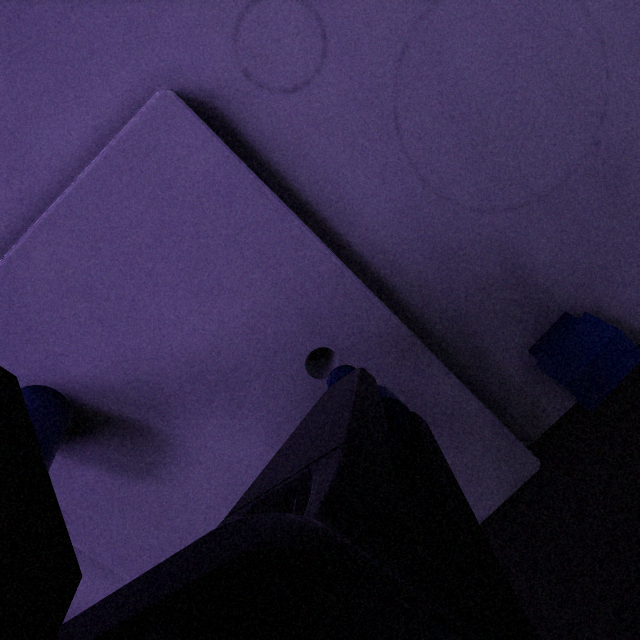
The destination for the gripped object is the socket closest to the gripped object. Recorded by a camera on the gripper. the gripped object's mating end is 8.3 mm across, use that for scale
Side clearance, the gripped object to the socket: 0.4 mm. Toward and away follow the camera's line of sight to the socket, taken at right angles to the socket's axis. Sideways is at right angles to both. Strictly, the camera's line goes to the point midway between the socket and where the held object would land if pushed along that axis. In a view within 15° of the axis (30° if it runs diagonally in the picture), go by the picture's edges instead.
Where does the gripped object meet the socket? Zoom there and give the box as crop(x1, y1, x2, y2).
crop(280, 300, 390, 410)
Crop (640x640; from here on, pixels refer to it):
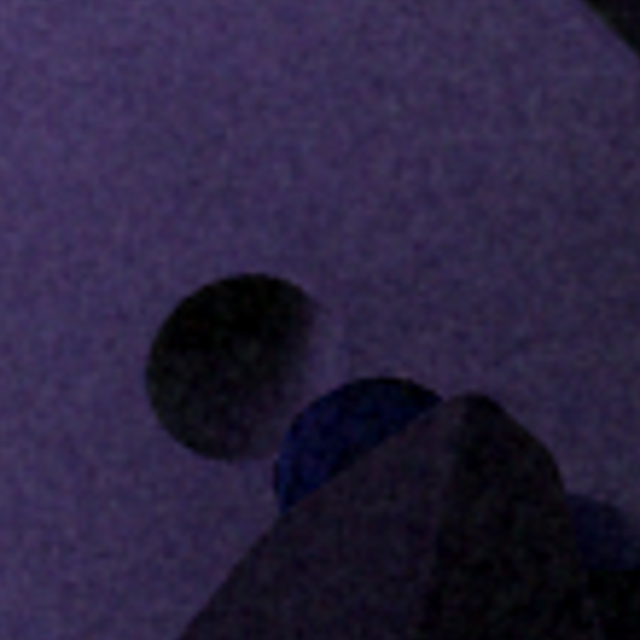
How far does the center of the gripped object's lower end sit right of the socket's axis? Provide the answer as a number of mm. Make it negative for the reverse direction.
3
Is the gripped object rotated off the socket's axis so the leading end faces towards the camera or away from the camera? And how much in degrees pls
Away, 2.0°
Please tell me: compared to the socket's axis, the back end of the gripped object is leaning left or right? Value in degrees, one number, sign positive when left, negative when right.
-5.3
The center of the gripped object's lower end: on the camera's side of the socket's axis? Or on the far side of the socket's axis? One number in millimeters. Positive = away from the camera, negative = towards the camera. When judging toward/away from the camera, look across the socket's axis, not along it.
-2
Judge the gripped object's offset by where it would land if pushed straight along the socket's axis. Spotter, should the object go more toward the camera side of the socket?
No
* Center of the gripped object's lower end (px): (367, 466)
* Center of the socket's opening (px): (247, 370)
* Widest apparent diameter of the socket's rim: 195 px
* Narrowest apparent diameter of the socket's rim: 180 px
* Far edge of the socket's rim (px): (289, 450)
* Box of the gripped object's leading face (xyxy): [271, 370, 463, 560]
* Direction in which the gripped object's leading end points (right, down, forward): [-0.24, -0.23, 0.94]
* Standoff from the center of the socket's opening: 18 mm
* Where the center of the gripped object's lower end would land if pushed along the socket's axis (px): (282, 310)
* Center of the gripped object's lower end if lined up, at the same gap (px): (327, 532)
